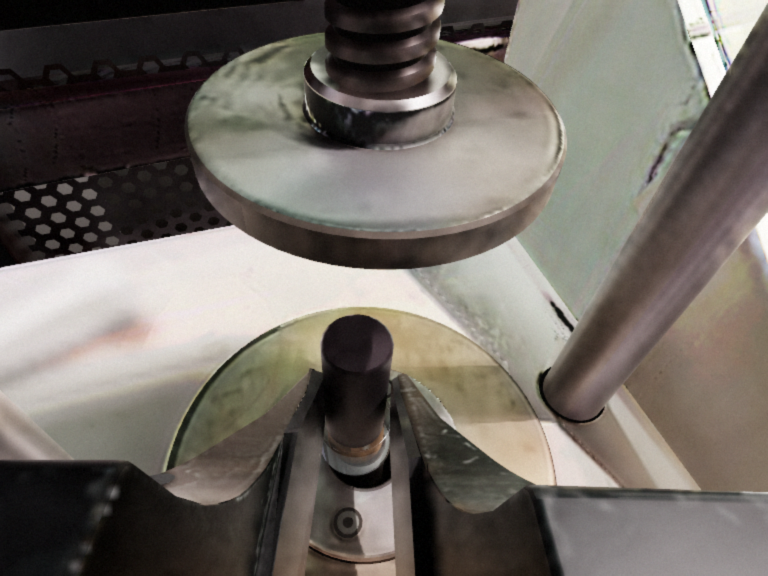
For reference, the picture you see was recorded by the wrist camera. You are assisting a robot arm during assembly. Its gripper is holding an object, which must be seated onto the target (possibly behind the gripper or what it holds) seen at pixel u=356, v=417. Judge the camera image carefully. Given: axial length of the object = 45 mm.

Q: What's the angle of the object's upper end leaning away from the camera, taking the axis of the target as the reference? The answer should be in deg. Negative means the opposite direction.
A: -1
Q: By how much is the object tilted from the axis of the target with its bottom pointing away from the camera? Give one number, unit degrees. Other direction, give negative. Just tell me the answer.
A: 1
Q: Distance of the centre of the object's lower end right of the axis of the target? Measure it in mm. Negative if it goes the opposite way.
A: -0.3
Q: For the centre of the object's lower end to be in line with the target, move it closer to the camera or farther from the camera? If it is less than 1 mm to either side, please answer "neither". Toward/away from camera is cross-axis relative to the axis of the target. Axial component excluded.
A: Farther
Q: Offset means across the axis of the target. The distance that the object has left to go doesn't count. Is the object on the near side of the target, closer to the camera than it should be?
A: Yes
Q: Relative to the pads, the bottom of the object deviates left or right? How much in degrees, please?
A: 0°
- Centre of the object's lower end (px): [354, 421]
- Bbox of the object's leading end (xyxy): [326, 394, 383, 449]
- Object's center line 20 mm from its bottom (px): [355, 390]
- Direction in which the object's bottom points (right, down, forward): [-0.06, 0.63, 0.77]
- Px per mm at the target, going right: 3.1
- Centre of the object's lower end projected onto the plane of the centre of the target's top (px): [354, 424]
